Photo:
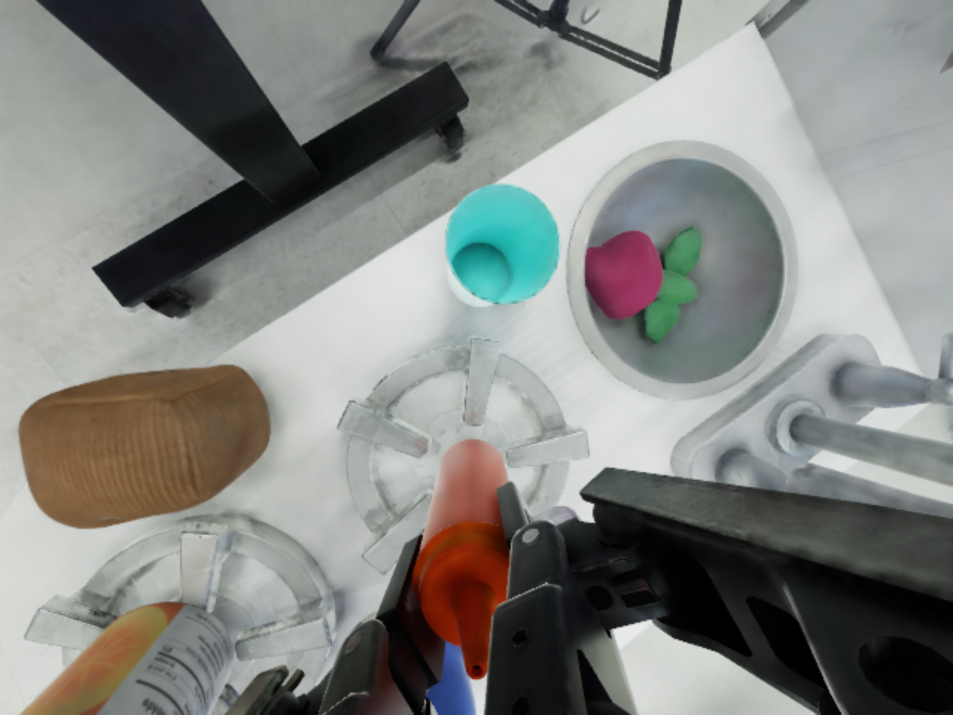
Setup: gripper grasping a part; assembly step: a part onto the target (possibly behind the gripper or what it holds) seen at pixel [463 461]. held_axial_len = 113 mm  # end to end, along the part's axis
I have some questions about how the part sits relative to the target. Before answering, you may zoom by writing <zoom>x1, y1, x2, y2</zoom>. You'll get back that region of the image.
<zoom>400, 400, 670, 670</zoom>
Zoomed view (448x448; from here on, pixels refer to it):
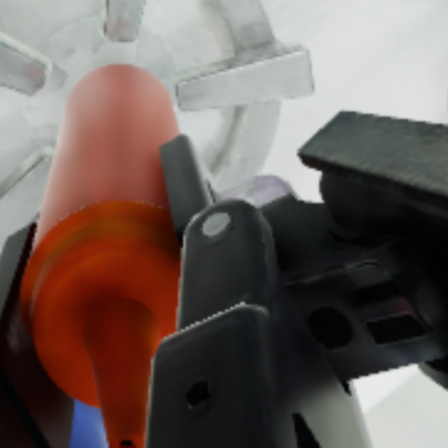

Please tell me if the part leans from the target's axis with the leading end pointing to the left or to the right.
right

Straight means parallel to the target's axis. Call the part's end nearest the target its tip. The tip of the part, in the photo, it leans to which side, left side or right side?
right

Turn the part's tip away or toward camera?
toward

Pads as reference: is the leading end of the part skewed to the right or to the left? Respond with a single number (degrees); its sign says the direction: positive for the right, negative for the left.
0

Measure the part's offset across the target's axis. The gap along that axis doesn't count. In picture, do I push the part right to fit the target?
No

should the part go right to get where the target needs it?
no

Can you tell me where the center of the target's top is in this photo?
[104, 100]

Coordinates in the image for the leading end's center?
[119, 117]

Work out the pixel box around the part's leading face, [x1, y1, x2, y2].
[63, 62, 174, 171]

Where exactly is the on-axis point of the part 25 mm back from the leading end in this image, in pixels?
[119, 151]

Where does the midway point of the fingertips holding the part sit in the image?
[119, 221]

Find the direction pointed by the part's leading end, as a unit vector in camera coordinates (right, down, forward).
[-0.02, -0.05, 1.00]

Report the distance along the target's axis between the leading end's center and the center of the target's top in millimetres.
15.1 mm

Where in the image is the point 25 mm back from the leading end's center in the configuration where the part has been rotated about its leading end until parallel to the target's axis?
[130, 151]

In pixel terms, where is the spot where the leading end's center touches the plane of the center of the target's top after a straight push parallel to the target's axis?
[113, 100]

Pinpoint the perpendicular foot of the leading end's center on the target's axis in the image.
[109, 117]
